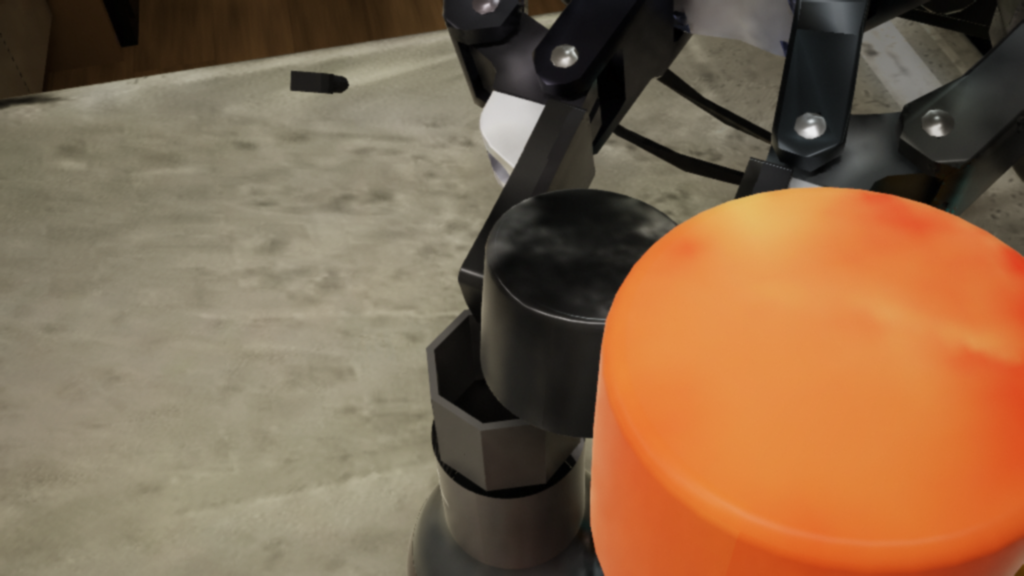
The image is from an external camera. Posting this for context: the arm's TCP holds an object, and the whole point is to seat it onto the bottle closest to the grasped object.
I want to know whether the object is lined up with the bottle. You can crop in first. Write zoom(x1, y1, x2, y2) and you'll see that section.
zoom(410, 96, 890, 576)
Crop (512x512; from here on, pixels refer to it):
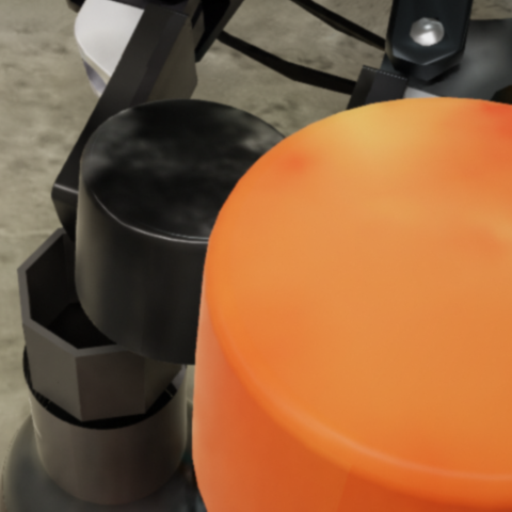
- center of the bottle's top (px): [99, 285]
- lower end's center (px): [180, 283]
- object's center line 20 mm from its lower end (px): [193, 186]
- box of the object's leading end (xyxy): [75, 210, 285, 367]
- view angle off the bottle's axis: 36.2°
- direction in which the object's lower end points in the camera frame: [-0.05, 0.74, 0.67]
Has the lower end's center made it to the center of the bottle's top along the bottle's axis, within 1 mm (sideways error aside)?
no
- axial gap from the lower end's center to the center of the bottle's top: 7.8 mm
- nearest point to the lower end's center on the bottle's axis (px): [97, 256]
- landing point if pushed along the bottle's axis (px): [179, 311]
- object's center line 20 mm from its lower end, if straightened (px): [183, 199]
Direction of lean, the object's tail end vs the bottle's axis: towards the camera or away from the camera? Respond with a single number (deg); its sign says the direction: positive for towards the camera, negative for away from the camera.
-7.8
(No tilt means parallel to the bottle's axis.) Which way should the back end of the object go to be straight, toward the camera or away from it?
Toward the camera, by 7.8°.
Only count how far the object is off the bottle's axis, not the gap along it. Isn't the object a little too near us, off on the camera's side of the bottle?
Yes
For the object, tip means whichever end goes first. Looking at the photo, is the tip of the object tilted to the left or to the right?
To the left.
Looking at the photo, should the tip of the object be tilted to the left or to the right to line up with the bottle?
To the right.
